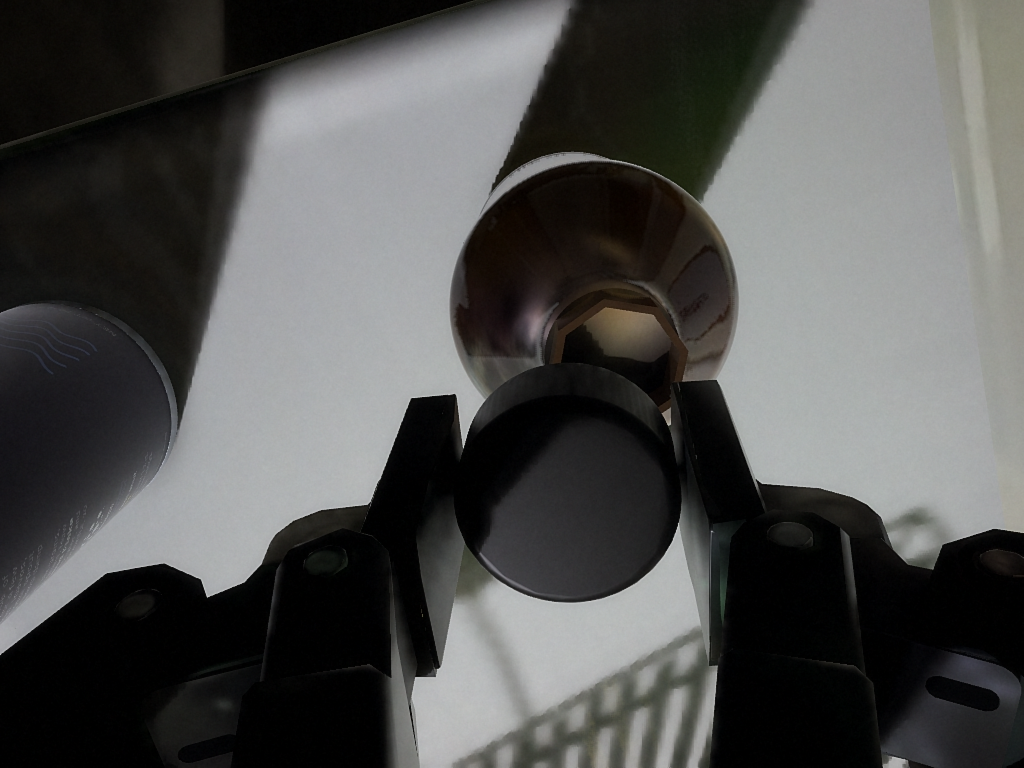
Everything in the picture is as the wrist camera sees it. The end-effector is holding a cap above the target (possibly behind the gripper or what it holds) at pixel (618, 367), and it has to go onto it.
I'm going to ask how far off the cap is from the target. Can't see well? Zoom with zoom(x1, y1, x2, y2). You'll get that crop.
zoom(340, 220, 750, 630)
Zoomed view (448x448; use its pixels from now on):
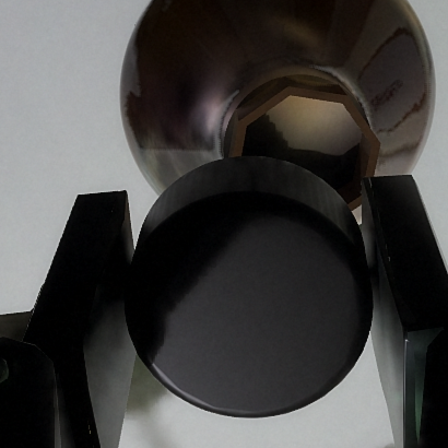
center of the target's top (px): (304, 161)
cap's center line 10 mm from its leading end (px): (248, 295)
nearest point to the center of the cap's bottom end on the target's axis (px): (329, 221)
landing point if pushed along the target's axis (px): (240, 196)

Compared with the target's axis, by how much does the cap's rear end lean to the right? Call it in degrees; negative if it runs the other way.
-4

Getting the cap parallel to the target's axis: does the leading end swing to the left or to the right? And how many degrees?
4° left

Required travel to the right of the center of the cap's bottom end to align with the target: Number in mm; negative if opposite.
11.8

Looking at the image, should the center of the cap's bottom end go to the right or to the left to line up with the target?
right

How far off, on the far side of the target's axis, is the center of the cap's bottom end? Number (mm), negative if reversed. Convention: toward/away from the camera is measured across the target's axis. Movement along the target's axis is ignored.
3.0

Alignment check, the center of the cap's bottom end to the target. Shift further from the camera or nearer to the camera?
nearer

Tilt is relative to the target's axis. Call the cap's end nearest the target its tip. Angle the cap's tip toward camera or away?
away
